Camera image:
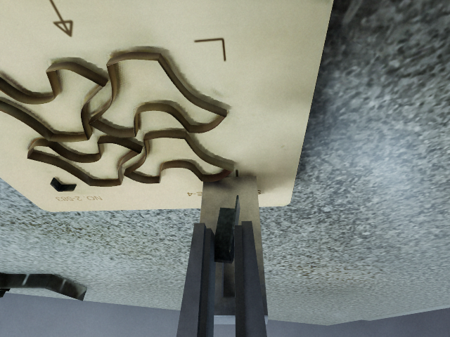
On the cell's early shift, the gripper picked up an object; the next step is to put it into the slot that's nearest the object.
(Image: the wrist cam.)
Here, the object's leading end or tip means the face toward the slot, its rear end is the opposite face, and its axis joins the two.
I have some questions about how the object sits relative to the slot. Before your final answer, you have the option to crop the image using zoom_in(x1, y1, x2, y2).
zoom_in(170, 187, 320, 337)
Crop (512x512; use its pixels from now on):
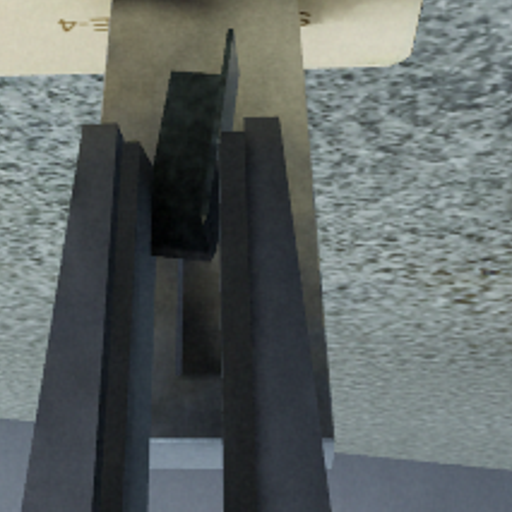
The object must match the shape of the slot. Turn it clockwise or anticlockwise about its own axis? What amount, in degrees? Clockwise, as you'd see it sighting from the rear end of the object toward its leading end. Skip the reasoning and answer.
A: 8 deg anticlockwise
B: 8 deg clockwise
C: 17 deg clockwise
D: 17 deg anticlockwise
A
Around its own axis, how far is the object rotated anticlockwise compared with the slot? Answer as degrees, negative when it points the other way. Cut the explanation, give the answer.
-8
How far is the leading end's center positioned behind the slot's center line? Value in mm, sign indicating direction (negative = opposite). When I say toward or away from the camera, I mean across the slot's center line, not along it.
+3.8
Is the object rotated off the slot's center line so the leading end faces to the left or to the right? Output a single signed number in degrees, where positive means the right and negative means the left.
0
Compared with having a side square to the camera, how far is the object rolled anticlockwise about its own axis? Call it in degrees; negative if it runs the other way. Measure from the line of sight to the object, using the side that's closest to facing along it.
-22
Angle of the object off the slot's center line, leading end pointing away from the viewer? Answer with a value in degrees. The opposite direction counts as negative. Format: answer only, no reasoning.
-1
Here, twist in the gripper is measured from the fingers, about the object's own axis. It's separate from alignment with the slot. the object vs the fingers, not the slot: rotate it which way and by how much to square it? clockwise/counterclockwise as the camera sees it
counterclockwise, 8°
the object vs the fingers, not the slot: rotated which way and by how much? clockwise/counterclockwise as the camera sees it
clockwise, 8°
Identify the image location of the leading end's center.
(192, 161)
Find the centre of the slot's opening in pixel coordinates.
(219, 273)
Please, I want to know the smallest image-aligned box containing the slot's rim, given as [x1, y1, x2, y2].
[175, 183, 265, 375]
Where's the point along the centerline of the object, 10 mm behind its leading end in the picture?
(182, 123)
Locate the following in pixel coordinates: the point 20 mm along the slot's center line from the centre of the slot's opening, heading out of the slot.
(206, 224)
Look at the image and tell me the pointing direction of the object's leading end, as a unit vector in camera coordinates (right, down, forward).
[0.11, 0.64, 0.76]
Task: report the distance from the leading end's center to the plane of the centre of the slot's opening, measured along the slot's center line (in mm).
31.6 mm
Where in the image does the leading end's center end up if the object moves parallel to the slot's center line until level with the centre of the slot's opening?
(214, 248)
